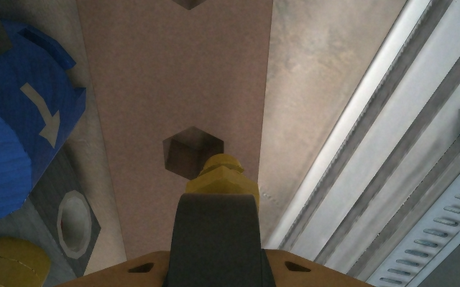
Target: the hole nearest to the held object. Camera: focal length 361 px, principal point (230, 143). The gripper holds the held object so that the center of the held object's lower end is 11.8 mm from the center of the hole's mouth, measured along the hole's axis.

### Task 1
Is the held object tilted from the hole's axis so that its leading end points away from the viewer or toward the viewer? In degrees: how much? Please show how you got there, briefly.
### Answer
If it were straight, the held object would be seen about 37° from end-on
It's seen about 31° from end-on
Its back end leans 37 - 31 = 6° toward the viewer, so its leading end points away from the viewer
Final answer: 6° away
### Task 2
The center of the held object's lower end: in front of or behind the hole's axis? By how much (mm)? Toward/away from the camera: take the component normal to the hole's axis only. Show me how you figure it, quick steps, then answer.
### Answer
Leading end at (222, 167), hole at (194, 155)
Gap along the axis ≈ 11.8 mm
Pushed straight in, it lands at (222, 151)
Its miss has a component of 5.8 px toward the viewer
Scale that way ≈ 1.93 px/mm
Offset = 5.8 / 1.93 = 3.0 mm
Final answer: 3.0 mm in front
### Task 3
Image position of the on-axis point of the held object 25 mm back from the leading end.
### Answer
(221, 205)
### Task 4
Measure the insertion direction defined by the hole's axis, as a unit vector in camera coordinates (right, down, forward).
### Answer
[-0.02, -0.54, 0.84]
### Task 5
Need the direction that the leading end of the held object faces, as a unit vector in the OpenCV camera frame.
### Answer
[-0.01, -0.45, 0.89]
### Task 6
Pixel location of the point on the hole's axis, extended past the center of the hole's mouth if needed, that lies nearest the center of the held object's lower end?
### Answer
(192, 172)
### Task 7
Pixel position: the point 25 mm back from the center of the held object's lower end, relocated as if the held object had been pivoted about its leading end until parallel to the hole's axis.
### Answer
(222, 212)
